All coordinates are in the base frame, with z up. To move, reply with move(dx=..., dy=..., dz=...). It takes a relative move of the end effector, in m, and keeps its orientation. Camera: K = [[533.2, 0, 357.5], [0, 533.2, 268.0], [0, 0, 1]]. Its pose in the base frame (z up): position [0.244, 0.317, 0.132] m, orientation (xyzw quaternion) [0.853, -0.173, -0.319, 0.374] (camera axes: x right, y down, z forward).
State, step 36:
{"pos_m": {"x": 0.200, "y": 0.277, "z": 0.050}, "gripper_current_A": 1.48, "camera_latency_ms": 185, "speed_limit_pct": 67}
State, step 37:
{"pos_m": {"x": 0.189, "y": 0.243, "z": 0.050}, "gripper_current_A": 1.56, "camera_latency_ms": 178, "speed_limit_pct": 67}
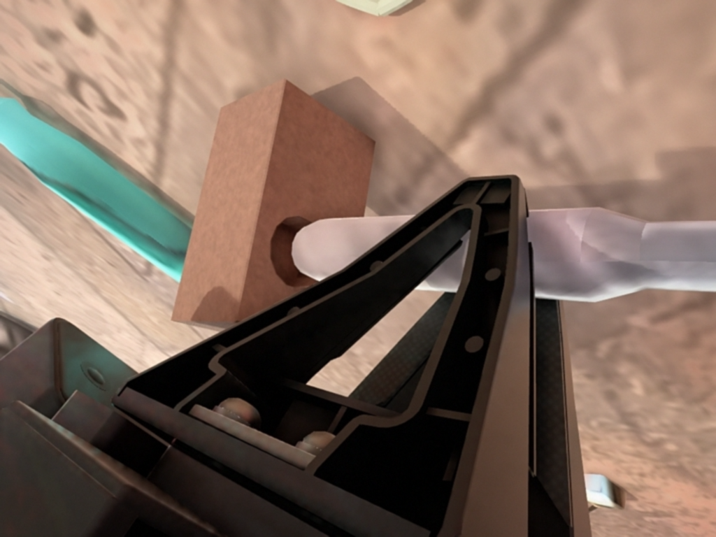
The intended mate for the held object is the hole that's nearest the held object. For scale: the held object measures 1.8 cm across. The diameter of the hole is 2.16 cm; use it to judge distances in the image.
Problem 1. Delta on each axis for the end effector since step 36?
{"x": -0.011, "y": -0.034, "z": 0.000}
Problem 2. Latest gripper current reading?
1.56 A
